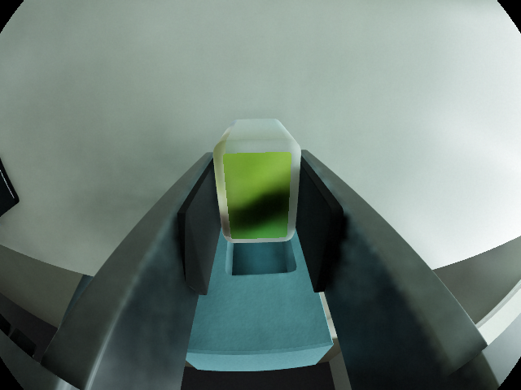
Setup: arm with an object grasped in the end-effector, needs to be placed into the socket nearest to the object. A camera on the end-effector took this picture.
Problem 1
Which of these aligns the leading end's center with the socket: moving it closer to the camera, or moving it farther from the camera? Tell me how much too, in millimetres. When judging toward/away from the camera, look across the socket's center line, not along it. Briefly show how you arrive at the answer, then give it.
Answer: Leading end at (257, 208), socket at (258, 230)
Gap along the axis ≈ 17.6 mm
Pushed straight in, it lands at (258, 233)
Its miss has a component of 2.1 px closer to the camera
Scale that way ≈ 1.12 px/mm
Offset = 2.1 / 1.12 = 1.9 mm
Answer: Farther, 1.9 mm
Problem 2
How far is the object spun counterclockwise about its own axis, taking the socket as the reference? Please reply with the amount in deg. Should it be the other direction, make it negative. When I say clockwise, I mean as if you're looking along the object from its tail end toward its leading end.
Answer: -1
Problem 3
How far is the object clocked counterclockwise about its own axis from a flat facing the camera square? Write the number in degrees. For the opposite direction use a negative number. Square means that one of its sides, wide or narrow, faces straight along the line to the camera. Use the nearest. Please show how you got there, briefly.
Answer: Across its leading end, its midline runs from (232, 209) to (283, 207)
Square to the camera, that would run from (232, 209) to (283, 207)
So it's rolled about 0°
Answer: 0
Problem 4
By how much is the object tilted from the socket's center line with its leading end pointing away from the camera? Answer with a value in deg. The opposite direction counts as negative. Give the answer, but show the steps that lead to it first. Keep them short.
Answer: If it were straight, the object would be seen about 55° from end-on
It's seen about 58° from end-on
Its tail end leans 58 - 55 = 3° farther from the camera, so its leading end points closer to the camera
Answer: -3
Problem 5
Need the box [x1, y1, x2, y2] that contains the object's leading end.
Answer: [226, 184, 291, 245]
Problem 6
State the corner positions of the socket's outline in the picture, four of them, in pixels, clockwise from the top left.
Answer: (231, 202), (280, 200), (298, 271), (224, 275)
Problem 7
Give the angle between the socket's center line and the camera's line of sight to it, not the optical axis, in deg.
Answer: 49°
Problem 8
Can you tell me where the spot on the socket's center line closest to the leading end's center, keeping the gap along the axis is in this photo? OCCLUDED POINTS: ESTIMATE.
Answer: (257, 206)
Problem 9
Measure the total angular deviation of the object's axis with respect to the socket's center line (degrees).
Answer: 3°
